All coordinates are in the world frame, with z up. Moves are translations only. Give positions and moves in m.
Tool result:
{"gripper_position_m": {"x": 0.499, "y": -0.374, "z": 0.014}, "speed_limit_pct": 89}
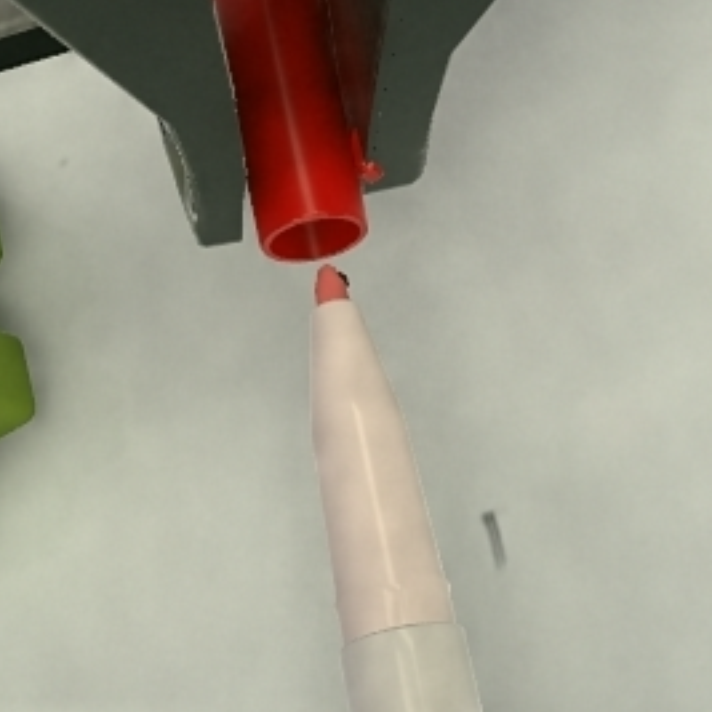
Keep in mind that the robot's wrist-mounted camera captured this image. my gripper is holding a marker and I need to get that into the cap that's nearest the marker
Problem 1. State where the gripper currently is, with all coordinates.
{"x": 0.499, "y": -0.374, "z": 0.014}
